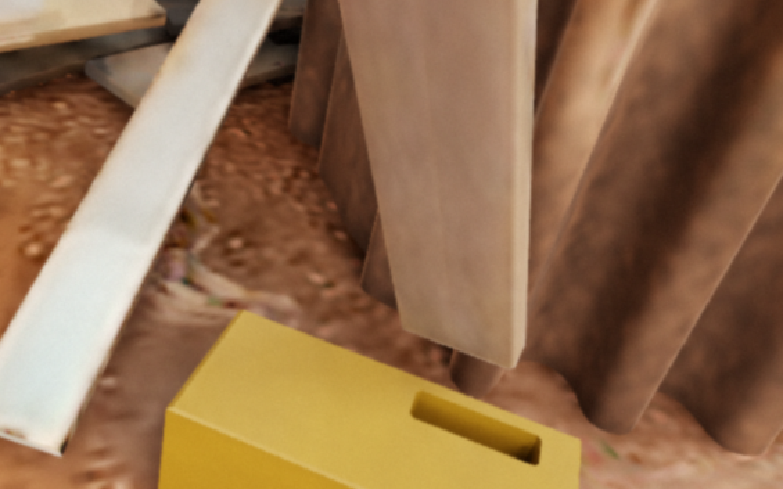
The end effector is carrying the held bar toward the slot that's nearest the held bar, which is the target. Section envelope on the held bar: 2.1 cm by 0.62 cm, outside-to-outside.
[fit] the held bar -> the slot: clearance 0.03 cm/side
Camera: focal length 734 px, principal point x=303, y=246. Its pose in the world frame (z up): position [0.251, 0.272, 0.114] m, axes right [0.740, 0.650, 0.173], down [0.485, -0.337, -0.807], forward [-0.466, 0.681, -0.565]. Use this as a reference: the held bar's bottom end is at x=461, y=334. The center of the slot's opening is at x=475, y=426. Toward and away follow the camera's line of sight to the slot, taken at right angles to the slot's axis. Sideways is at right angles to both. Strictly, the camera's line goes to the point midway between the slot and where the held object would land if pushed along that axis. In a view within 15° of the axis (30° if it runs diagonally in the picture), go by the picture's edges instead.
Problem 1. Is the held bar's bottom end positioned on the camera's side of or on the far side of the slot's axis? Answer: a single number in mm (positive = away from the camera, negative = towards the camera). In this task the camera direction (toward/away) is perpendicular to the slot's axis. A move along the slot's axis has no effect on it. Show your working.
Leading end at x=461, y=334, slot at x=475, y=426
Gap along the axis ≈ 7.2 mm
Pushed straight in, it lands at x=449, y=364
Its miss has a component of 45.8 px away from the camera
Scale that way ≈ 3.86 px/mm
Offset = 45.8 / 3.86 = 11.9 mm
Answer: 11.9

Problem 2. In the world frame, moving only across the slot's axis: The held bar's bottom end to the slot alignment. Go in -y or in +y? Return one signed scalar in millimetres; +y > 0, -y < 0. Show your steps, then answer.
Move right ≈ 8.0 mm, along [0.96, 0.27, 0.00]
Move away from the camera ≈ -11.9 mm, along [-0.27, 0.96, 0.00]
y: 8.0 × 0.27 + -11.9 × 0.96 = -9.3 mm
Answer: -9.3

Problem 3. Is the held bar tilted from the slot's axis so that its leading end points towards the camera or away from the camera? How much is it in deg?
Away, 23°

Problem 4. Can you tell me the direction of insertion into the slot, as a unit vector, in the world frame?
[0.00, 0.00, -1.00]

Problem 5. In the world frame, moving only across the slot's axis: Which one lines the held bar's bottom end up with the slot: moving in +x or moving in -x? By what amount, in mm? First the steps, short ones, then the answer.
Move right ≈ 8.0 mm, along [0.96, 0.27, 0.00]
Move away from the camera ≈ -11.9 mm, along [-0.27, 0.96, 0.00]
x: 8.0 × 0.96 + -11.9 × -0.27 = 10.9 mm
Answer: +x, 10.9 mm

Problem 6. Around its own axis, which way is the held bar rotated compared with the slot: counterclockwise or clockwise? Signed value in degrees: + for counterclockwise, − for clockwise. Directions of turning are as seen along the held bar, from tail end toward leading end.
-12

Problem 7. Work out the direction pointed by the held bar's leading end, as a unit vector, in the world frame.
[0.11, 0.43, -0.90]

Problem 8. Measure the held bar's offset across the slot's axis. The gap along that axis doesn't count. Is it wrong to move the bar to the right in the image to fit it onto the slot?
No

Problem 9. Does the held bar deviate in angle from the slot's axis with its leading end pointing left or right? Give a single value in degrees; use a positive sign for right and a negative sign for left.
13

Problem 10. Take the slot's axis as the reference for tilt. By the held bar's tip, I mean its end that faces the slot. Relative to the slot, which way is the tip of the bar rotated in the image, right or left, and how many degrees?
Right, 13 degrees

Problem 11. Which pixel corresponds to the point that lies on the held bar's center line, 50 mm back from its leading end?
x=442, y=114

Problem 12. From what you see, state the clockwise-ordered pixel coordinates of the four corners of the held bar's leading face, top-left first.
x=414, y=302, x=526, y=341, x=512, y=371, x=399, y=328

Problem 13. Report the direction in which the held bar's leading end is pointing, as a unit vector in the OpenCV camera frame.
[0.21, 0.63, 0.74]

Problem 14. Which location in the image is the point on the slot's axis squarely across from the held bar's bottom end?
x=489, y=396
